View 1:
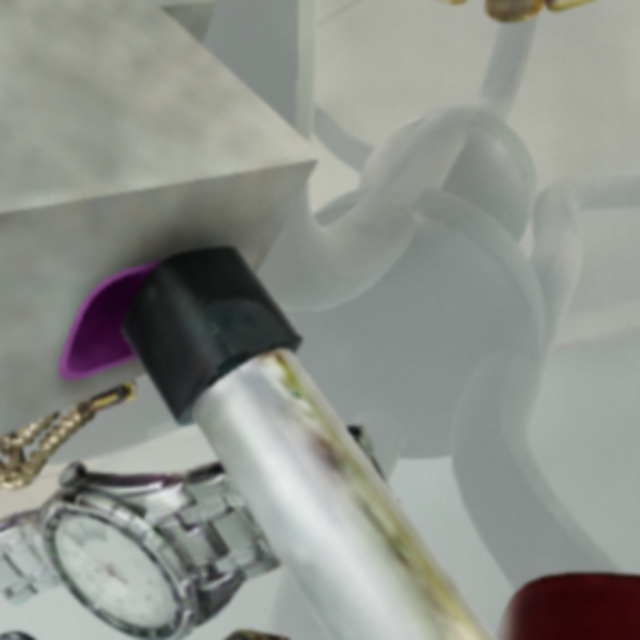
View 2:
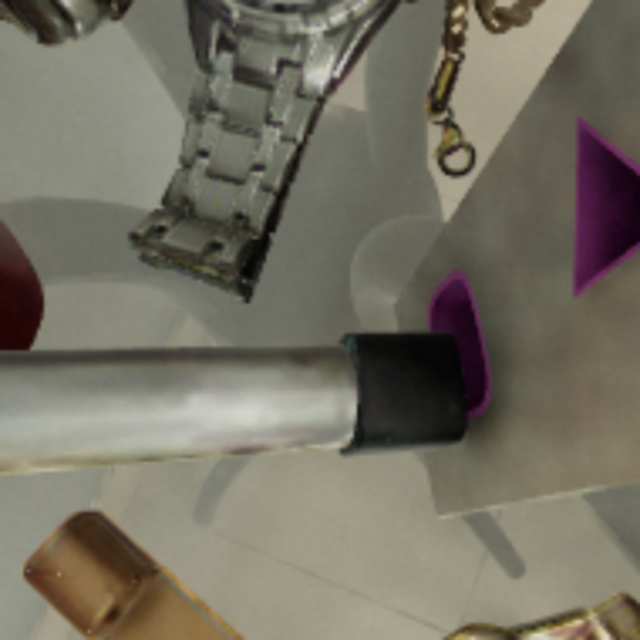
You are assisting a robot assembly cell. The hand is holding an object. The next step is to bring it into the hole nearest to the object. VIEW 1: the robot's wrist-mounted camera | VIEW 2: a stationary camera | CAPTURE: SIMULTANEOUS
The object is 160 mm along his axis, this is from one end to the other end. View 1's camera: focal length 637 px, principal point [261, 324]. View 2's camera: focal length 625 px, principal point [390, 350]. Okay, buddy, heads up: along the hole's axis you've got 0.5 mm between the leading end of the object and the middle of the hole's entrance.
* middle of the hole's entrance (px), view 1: [130, 318]
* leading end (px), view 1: [177, 285]
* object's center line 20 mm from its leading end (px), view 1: [271, 427]
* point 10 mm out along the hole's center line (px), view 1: [182, 382]
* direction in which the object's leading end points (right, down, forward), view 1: [-0.54, -0.76, 0.36]
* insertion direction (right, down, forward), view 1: [-0.64, -0.70, 0.33]
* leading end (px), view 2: [447, 390]
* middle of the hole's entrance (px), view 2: [456, 349]
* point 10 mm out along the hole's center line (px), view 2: [380, 358]
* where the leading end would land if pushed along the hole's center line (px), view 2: [450, 390]
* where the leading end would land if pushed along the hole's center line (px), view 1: [174, 283]

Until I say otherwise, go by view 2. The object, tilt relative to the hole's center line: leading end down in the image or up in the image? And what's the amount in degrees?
5 degrees down

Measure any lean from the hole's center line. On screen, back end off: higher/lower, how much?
Higher, 5°

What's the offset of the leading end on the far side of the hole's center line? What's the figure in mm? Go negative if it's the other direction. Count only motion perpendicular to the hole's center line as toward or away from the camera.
3.9

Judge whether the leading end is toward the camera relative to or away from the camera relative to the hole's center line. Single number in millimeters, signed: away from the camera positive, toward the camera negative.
3.9

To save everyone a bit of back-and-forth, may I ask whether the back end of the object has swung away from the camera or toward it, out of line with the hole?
Toward

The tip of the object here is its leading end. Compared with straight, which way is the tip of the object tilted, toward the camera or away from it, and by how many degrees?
Away from the camera, 5°

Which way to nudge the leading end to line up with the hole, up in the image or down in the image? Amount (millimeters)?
5.2 mm up

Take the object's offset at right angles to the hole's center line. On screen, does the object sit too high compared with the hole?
No

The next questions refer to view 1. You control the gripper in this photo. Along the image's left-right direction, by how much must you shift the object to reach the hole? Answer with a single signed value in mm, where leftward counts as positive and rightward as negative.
+6.5 mm
